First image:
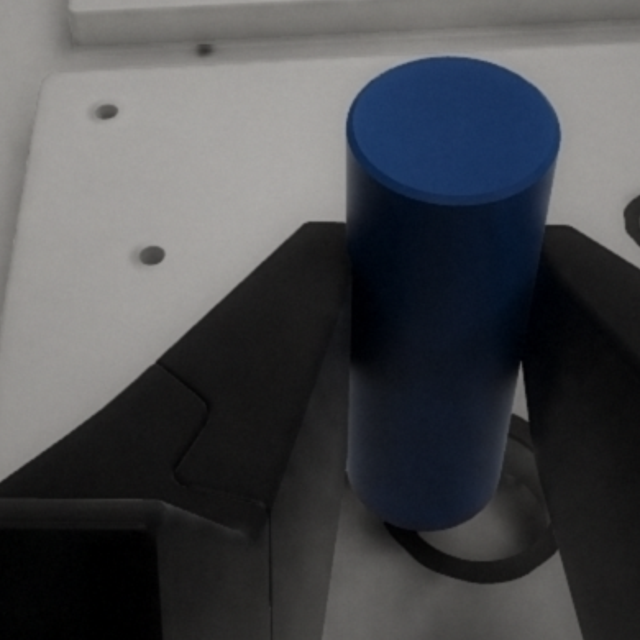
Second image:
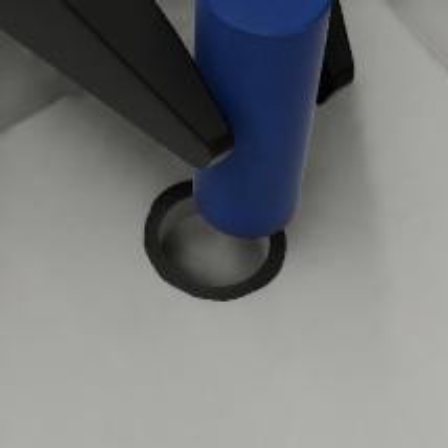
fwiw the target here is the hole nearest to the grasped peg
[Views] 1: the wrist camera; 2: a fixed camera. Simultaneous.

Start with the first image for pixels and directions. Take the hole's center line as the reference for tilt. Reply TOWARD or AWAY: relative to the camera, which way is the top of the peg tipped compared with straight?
TOWARD
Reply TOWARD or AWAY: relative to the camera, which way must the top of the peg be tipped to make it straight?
AWAY
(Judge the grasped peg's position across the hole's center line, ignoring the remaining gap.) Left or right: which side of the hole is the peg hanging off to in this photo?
left
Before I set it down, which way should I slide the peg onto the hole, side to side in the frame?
Right
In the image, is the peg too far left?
Yes
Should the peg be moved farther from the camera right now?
Yes
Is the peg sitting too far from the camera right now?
No
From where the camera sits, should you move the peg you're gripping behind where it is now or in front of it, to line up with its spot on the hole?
Behind
